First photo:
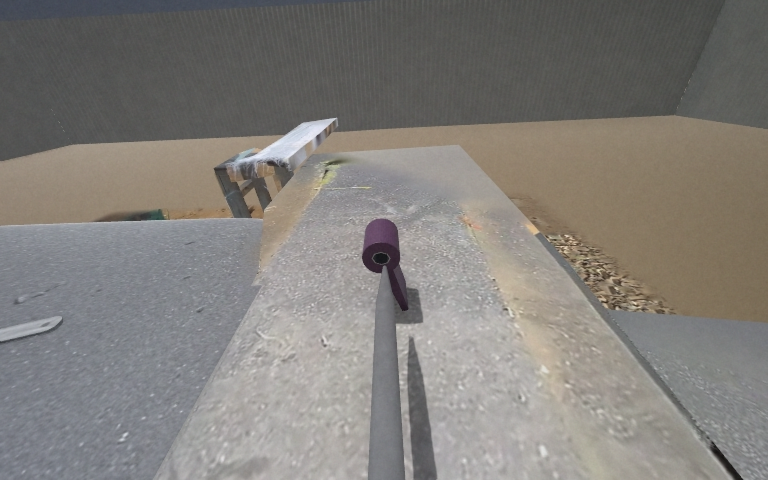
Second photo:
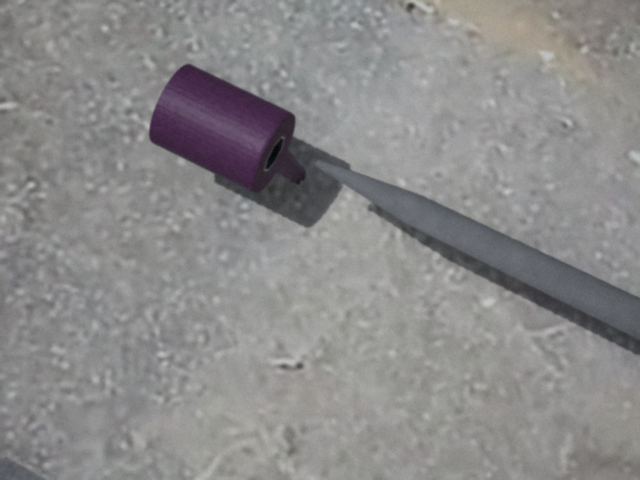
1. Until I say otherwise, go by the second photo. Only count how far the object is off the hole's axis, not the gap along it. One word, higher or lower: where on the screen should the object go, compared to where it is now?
lower
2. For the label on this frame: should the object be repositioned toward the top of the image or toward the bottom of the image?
Bottom
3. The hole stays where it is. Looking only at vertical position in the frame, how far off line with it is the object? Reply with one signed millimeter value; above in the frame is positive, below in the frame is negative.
+2.5 mm
